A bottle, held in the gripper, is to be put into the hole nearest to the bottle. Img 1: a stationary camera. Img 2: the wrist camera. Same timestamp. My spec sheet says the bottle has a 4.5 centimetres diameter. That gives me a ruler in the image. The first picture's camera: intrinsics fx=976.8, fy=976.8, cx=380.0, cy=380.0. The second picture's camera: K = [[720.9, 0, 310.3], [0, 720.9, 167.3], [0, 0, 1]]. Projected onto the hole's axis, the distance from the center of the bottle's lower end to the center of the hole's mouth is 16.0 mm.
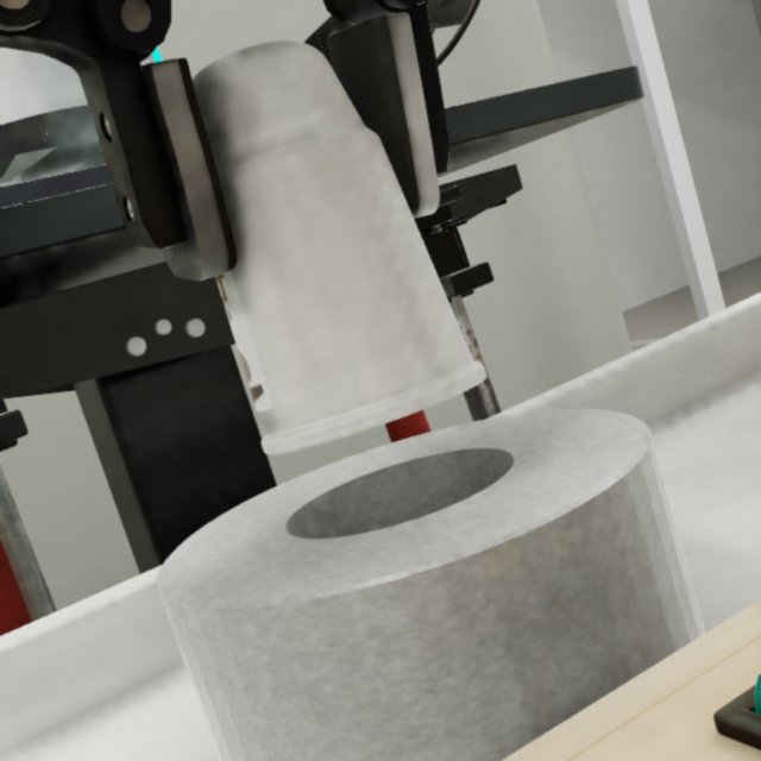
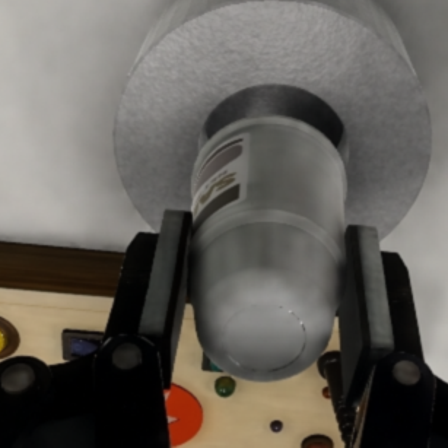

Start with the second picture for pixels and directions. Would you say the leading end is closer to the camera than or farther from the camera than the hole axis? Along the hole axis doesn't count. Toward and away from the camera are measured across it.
Farther

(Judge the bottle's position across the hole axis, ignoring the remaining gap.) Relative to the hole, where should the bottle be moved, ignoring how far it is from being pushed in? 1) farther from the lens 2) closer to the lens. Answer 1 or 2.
2

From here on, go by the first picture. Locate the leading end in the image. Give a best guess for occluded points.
[376, 415]

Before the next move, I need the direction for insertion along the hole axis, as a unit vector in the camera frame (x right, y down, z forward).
[0.29, 0.95, 0.13]

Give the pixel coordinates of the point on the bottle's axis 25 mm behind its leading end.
[333, 292]

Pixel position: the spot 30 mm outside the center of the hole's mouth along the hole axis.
[353, 345]

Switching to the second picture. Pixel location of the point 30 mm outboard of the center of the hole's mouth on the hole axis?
[272, 206]

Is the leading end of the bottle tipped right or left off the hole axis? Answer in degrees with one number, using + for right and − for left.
-1

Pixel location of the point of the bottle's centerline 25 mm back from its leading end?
[269, 228]

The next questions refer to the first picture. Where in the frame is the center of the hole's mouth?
[399, 490]

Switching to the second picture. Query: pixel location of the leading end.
[269, 185]

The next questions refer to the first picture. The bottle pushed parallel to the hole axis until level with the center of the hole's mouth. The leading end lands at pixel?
[400, 492]

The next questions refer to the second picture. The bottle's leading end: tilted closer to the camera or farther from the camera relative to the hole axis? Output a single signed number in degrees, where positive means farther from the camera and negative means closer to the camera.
5

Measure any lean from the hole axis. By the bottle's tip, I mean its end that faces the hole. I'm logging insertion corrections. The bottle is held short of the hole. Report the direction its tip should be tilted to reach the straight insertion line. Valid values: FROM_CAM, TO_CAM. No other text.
TO_CAM

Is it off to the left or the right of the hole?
left

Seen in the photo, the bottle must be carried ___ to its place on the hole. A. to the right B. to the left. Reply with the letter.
A

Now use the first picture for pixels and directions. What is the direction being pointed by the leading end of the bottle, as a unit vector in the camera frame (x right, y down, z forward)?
[0.33, 0.94, 0.05]

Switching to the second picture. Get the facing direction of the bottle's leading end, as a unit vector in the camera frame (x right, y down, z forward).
[-0.05, -0.42, 0.90]

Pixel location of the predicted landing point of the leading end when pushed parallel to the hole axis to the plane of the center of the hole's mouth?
[270, 159]

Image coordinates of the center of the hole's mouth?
[273, 153]

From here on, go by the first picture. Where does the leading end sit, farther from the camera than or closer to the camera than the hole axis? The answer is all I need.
Closer

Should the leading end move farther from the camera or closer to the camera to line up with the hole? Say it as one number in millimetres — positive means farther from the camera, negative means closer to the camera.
2

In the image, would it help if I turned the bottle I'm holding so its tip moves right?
No

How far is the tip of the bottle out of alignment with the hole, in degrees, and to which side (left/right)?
2 degrees, right
